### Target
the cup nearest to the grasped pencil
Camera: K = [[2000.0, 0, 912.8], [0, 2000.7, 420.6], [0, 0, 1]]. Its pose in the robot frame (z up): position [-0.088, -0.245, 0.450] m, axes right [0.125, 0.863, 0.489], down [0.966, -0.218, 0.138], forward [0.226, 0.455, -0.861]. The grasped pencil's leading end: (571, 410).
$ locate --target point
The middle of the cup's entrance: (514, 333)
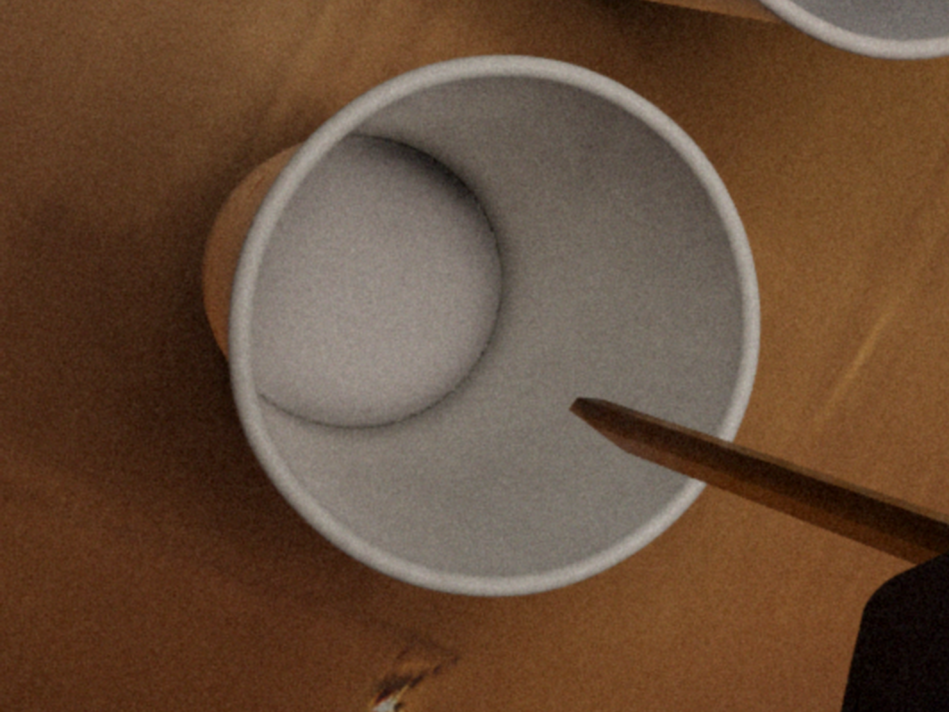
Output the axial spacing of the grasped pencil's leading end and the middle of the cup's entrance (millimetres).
64
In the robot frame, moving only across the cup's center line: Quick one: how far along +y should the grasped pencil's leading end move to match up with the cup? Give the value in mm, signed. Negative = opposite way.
13
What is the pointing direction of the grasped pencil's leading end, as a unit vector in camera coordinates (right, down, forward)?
[-0.50, -0.13, 0.86]
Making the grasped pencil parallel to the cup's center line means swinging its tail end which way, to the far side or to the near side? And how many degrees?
0 degrees
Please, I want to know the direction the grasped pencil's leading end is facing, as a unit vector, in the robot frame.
[0.00, -0.01, -1.00]
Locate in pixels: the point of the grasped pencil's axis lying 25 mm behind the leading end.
(643, 436)
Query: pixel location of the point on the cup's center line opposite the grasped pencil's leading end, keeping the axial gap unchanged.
(662, 380)
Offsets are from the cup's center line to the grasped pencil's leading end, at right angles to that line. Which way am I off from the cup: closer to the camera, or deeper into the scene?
Closer to the camera.
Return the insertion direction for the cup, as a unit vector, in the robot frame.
[0.00, 0.00, -1.00]
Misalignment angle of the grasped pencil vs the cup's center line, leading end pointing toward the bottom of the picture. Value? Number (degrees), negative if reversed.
1
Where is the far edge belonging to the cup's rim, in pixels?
(732, 411)
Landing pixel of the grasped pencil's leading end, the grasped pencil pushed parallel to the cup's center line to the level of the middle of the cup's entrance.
(436, 357)
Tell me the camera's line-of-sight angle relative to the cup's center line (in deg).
19
